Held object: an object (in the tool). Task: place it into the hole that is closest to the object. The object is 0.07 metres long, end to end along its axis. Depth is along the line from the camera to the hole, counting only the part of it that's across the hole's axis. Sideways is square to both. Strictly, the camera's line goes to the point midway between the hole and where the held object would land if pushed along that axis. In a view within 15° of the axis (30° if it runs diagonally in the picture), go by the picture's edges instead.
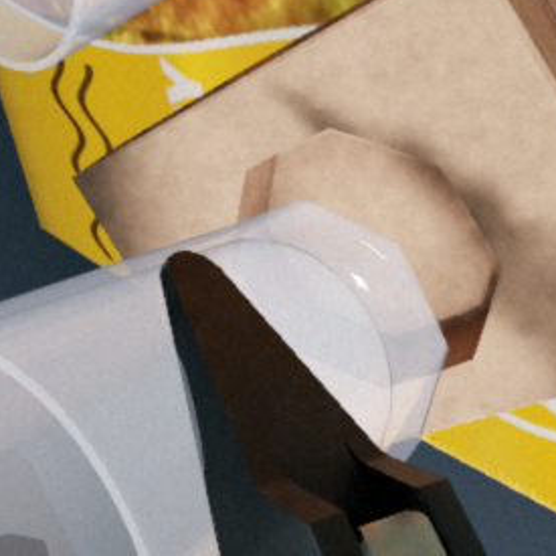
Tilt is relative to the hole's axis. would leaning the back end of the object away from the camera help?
yes
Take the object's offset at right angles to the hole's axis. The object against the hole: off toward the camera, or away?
away
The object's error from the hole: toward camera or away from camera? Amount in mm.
Away from camera, 8.9 mm.
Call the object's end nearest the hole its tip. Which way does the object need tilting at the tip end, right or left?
Left
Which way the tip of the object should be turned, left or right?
It should be turned to the left.
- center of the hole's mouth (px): (356, 262)
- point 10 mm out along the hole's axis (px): (334, 294)
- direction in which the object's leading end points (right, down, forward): [0.57, -0.15, 0.80]
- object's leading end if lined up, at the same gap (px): (344, 280)
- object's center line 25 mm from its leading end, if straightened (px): (265, 420)
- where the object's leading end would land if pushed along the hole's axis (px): (342, 307)
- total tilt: 12.5°
